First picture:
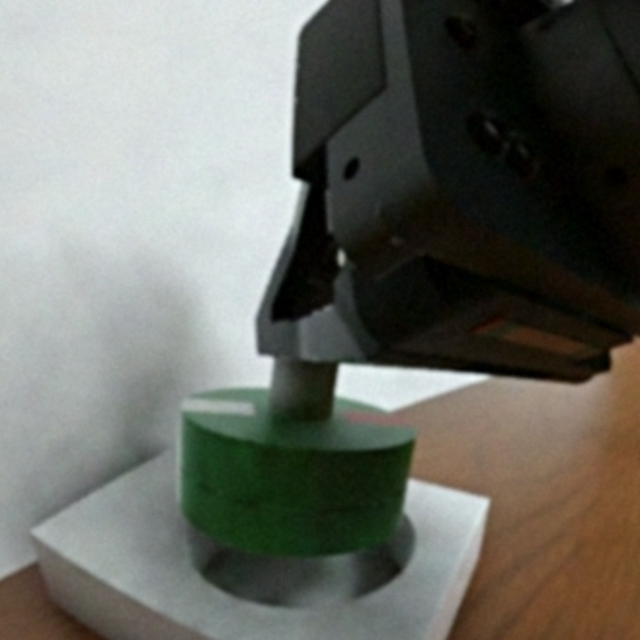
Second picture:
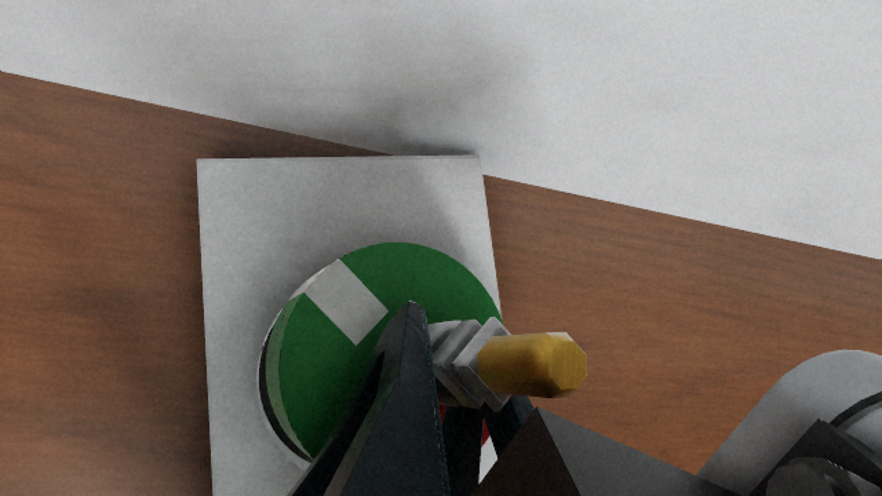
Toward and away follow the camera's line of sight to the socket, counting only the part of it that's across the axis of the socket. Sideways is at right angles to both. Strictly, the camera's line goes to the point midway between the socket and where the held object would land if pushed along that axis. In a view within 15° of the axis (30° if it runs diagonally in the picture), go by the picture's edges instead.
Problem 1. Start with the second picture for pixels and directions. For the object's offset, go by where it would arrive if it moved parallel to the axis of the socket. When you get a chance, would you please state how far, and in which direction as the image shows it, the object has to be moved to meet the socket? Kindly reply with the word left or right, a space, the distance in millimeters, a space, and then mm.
left 0.7 mm
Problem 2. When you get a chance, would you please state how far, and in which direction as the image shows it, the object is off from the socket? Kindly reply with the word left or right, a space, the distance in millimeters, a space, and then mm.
right 0.7 mm
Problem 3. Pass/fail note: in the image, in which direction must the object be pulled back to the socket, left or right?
Left
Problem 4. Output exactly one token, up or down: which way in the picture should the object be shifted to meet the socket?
down
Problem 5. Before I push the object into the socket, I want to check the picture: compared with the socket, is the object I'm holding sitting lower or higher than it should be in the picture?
higher
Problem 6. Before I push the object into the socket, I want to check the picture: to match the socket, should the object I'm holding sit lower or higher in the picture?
lower
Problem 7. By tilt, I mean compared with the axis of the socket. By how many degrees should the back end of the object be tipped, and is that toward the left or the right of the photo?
8°, toward the left.
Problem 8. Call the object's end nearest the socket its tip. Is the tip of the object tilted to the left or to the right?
The tip is tilted to the left.
